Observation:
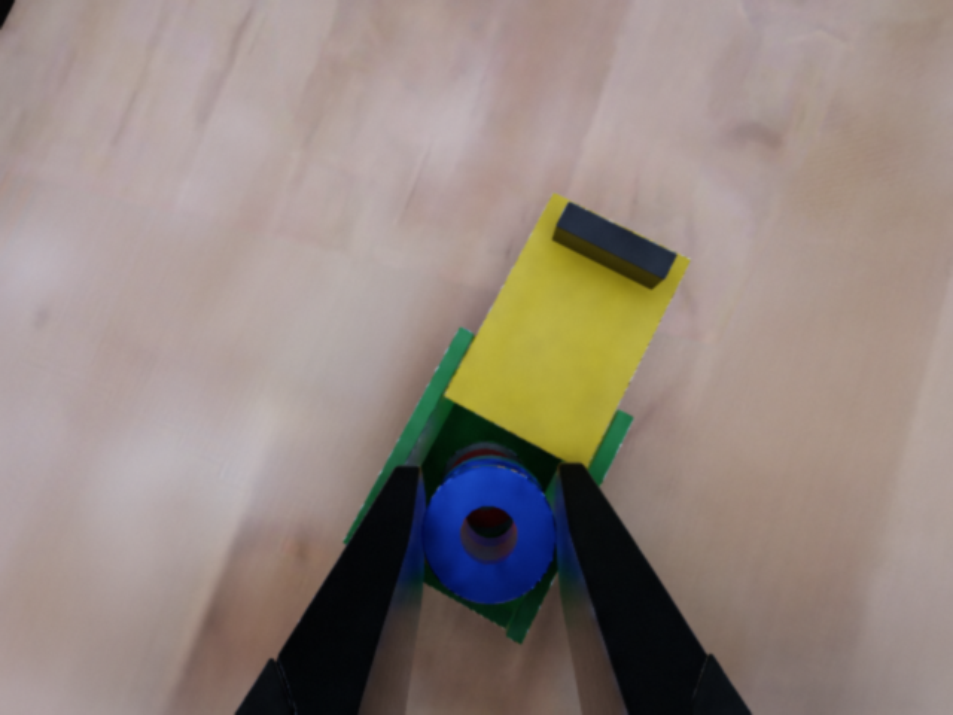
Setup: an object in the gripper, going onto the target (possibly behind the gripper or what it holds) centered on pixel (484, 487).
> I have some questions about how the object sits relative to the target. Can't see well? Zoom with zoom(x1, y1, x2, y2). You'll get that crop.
zoom(370, 420, 590, 640)
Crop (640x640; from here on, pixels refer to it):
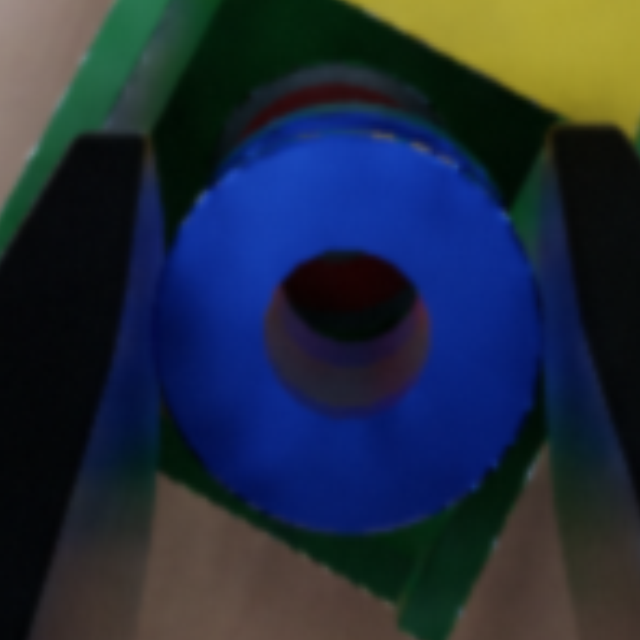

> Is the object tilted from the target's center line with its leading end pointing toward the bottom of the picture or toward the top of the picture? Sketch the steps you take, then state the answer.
Leading end at (351,270)
10 mm back along its center line: (348,313)
If it were straight, that would be at (350,301)
The difference has a component of 12.7 px toward the bottom of the picture
At about 19.38 px/mm, that's 12.7 / 19.38 = 0.7 mm
Its rear end leans asin(0.7 / 10) = 4° that way, so its leading end points toward the top of the picture
Answer: up

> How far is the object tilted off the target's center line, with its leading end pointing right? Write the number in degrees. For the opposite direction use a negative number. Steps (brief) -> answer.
Leading end at (351,270)
10 mm back along its center line: (348,313)
If it were straight, that would be at (350,301)
The difference has a component of 2.4 px left
At about 18.79 px/mm, that's 2.4 / 18.79 = 0.1 mm
Its rear end leans asin(0.1 / 10) = 1° that way, so its leading end points right
Answer: +1

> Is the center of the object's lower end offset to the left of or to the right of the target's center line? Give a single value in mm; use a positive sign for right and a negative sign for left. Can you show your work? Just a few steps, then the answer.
Leading end at (351,270), target at (335,197)
Gap along the axis ≈ 17.7 mm
Pushed straight on, it lands at (351,229)
Its miss has a component of 16.6 px right
Scale that way ≈ 14.09 px/mm
Offset = 16.6 / 14.09 = 1.2 mm
Answer: +1.2

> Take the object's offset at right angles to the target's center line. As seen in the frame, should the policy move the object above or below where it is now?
Above

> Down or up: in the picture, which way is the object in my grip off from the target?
down
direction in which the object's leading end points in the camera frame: [0.04, 0.06, 1.00]
